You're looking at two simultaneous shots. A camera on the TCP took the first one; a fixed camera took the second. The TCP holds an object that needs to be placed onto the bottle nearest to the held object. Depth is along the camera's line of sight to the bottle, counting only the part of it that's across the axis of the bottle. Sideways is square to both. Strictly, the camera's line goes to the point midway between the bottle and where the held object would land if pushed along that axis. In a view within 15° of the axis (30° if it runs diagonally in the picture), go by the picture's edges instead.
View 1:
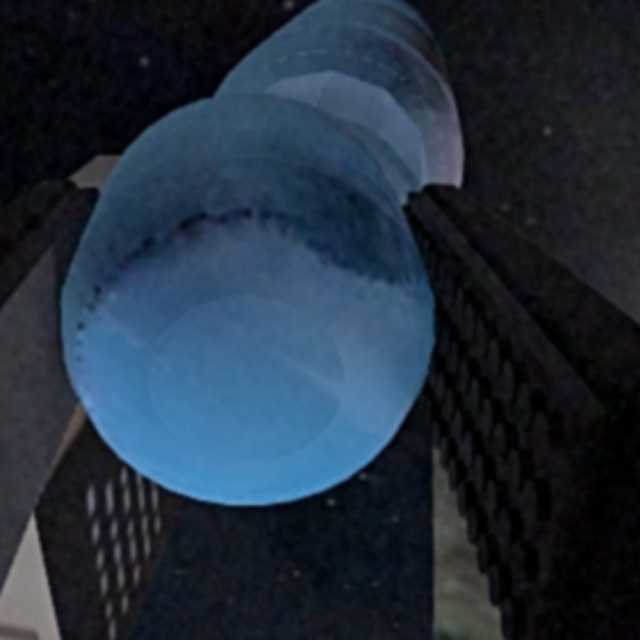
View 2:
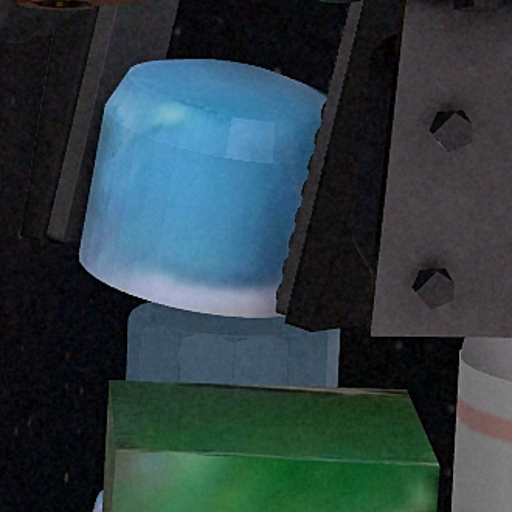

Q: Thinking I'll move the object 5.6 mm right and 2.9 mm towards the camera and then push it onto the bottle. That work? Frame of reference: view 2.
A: No. Tilt the object's back end 8° left and 7° away from the camera, pivoting on its leading end. Then make that move, and slide it straight on.
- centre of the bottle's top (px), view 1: (304, 232)
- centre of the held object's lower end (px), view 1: (248, 244)
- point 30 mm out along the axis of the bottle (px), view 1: (268, 335)
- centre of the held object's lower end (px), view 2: (200, 274)
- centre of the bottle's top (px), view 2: (234, 316)
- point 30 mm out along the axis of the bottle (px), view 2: (242, 125)
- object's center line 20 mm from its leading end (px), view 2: (222, 153)
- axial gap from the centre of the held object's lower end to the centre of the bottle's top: 5.8 mm
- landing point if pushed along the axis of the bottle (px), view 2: (199, 311)
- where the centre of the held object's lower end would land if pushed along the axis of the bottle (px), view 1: (256, 229)
